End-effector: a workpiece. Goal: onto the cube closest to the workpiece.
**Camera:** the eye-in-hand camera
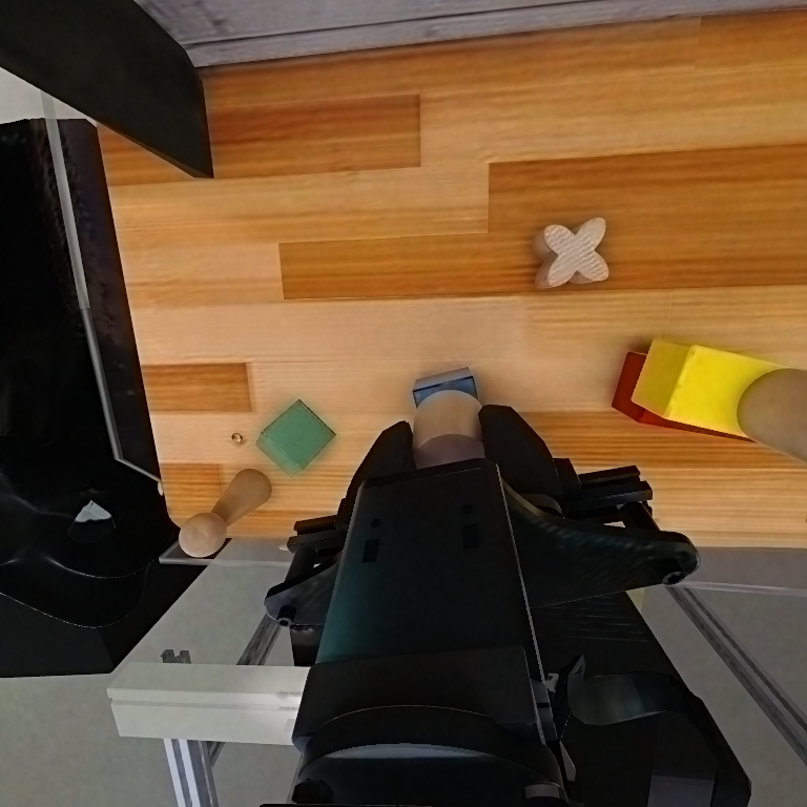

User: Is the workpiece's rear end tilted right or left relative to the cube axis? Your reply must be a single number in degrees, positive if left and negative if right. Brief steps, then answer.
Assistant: Leading end at (449, 420)
20 mm back along its center line: (451, 450)
If it were straight, that would be at (450, 436)
The difference has a component of 1.3 px right
At about 2.78 px/mm, that's 1.3 / 2.78 = 0.5 mm
Its rear end leans asin(0.5 / 20) = 1° that way, so its leading end points left
Answer: -1
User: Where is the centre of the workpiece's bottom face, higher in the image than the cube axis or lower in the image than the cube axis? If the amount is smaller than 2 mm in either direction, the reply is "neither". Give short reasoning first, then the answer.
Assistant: Leading end at (449, 420), cube at (449, 414)
Gap along the axis ≈ 23.4 mm
Pushed straight on, it lands at (448, 406)
Its miss has a component of 7.4 px up in the image
Scale that way ≈ 2.07 px/mm
Offset = 7.4 / 2.07 = 3.6 mm
Answer: higher
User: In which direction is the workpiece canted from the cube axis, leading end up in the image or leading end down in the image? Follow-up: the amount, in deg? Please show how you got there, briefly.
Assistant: Leading end at (449, 420)
20 mm back along its center line: (451, 450)
If it were straight, that would be at (450, 436)
The difference has a component of 14.2 px down in the image
At about 2.62 px/mm, that's 14.2 / 2.62 = 5.4 mm
Its rear end leans asin(5.4 / 20) = 16° that way, so its leading end points up in the image
Answer: 16° up
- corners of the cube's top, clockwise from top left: (410, 390), (473, 375), (487, 437), (427, 450)
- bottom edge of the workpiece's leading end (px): (448, 449)
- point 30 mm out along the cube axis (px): (450, 434)
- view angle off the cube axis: 15°
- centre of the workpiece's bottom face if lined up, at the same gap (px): (450, 429)
